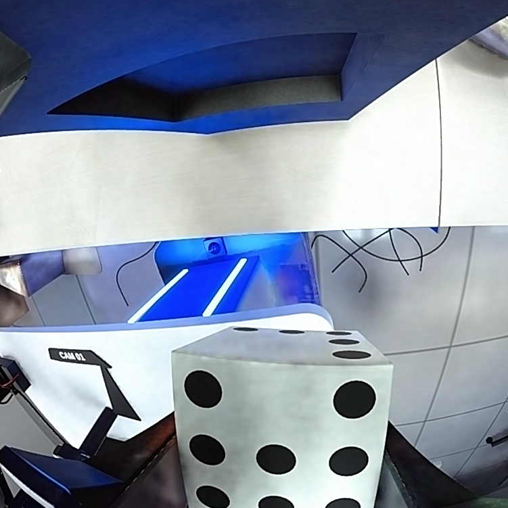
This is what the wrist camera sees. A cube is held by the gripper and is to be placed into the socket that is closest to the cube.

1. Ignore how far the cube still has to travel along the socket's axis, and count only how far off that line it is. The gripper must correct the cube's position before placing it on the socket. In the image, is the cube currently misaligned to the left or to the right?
To the right
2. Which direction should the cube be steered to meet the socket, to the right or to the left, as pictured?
It should be steered to the left.
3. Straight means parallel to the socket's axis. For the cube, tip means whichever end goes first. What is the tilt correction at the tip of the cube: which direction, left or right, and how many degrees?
Left, 10°
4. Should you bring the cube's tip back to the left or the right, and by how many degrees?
The left, 10°
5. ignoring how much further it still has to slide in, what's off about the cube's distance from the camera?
it's too far
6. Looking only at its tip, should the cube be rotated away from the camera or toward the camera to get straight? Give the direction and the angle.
Toward the camera, 27°
